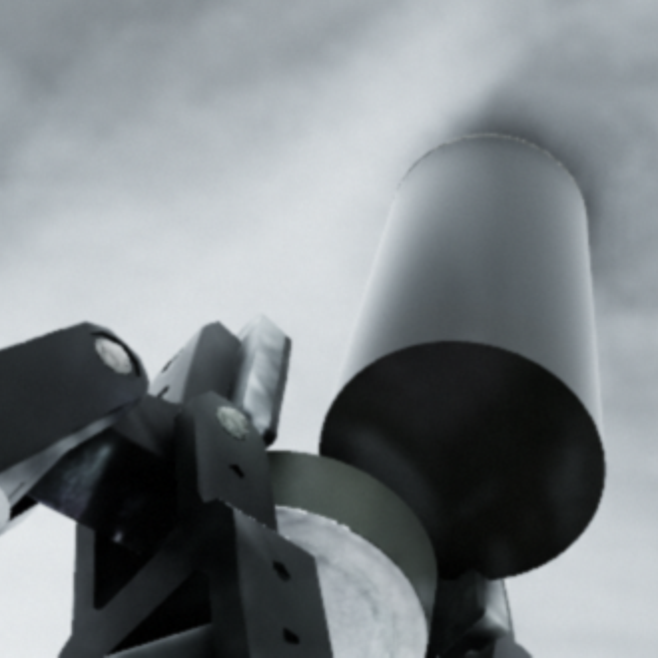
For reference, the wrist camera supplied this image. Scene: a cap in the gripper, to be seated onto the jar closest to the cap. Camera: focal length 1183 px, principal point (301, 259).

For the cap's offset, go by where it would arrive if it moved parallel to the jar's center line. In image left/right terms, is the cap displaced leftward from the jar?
Yes
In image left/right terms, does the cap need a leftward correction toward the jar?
No
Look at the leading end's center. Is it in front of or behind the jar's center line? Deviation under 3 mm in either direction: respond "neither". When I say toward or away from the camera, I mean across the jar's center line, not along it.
behind
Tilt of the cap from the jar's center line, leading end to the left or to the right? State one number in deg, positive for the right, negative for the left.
1
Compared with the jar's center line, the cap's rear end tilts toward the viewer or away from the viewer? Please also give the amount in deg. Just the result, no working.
4 degrees away
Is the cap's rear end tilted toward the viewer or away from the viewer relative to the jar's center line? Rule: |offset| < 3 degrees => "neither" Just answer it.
away
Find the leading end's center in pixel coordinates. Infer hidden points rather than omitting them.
(300, 560)
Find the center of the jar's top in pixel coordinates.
(458, 467)
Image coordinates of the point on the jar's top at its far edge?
(431, 578)
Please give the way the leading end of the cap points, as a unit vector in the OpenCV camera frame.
[0.20, -0.48, 0.85]
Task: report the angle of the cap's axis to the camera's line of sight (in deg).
45
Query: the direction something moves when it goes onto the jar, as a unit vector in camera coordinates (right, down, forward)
[0.18, -0.41, 0.89]
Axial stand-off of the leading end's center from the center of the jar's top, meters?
0.0030 m
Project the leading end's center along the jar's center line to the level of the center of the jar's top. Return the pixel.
(304, 547)
